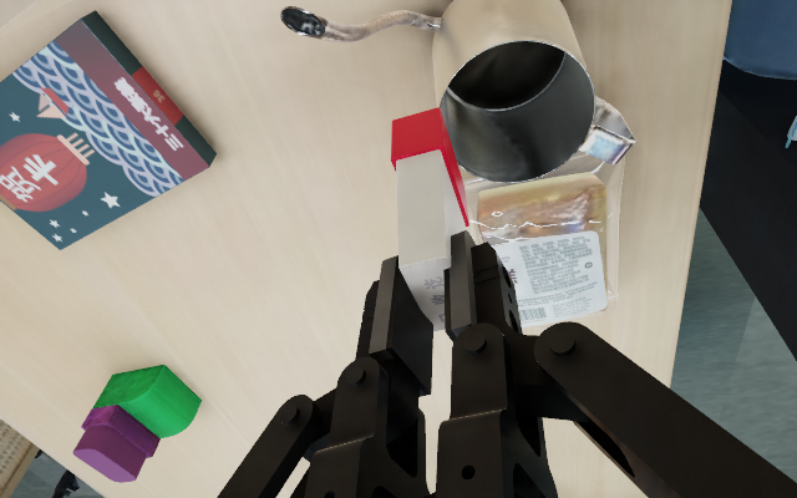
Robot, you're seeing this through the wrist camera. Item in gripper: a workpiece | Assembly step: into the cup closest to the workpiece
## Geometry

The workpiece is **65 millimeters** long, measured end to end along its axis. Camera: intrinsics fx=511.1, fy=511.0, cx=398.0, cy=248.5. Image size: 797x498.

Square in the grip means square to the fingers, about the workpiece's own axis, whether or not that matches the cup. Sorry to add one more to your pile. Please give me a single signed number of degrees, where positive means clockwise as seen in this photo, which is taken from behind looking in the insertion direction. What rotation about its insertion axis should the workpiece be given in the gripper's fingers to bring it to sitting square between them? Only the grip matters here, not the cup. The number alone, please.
-11
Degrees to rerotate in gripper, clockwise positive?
-11°
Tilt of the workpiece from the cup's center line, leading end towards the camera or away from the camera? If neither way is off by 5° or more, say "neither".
Towards
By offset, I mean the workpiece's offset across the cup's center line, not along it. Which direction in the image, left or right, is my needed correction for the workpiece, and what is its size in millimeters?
Right, 33.6 mm
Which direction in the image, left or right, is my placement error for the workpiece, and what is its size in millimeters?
Left, 33.6 mm
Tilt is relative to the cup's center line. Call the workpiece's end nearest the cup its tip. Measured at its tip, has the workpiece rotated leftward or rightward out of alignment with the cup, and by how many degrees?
Leftward, 3°
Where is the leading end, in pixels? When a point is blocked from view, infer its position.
(430, 155)
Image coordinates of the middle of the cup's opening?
(515, 118)
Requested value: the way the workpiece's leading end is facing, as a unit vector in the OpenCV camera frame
[0.00, -0.74, 0.67]
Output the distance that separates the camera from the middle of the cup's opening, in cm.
22.1 cm
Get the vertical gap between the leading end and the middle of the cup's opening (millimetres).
30.1 mm
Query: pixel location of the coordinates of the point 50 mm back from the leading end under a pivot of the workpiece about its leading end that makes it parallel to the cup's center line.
(425, 242)
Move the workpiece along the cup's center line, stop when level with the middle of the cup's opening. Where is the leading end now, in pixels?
(432, 118)
